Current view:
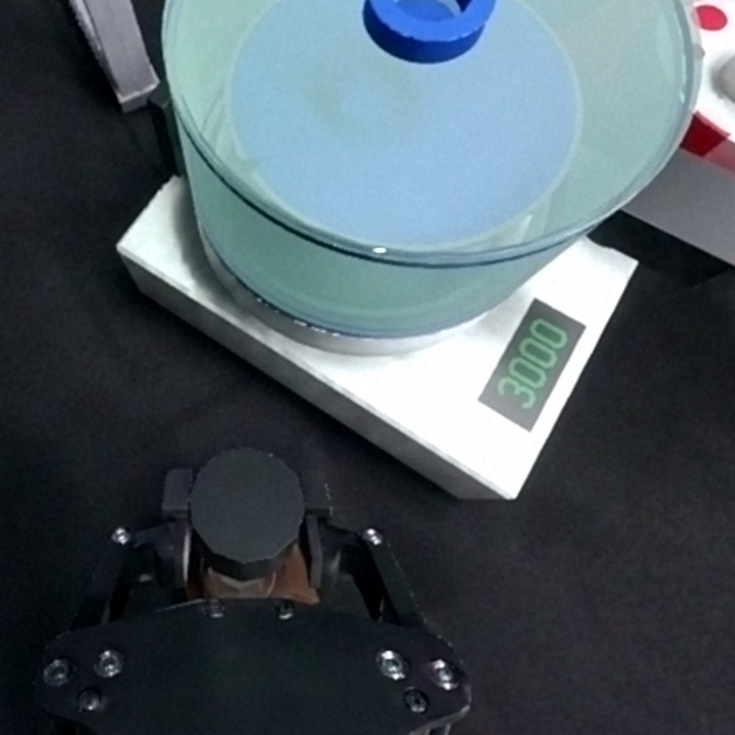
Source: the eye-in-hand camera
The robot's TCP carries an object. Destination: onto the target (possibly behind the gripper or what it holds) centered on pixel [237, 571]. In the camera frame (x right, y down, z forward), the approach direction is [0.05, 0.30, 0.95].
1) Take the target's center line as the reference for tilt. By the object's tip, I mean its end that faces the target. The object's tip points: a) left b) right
a

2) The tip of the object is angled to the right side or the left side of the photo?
It is angled to the left side.

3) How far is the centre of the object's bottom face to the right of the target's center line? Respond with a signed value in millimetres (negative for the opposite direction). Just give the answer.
2.8

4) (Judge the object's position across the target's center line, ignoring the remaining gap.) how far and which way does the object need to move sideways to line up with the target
2.8 mm left

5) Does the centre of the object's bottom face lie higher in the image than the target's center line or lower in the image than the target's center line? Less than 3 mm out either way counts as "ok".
higher

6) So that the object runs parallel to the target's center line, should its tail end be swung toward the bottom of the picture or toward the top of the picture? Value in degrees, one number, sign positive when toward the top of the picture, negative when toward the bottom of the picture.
-20

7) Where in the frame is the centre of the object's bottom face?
x=244, y=525

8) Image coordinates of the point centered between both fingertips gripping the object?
x=245, y=498

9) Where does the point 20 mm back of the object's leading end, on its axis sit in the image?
x=246, y=503

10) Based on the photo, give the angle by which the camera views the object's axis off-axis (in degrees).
18°

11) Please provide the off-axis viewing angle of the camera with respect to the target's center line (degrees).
7°

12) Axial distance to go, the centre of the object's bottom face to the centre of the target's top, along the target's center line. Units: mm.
Hard to tell when looking along the axis: about 0 to 16 mm. A side view would help.

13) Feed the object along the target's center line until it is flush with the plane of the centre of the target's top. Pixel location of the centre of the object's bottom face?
x=245, y=524
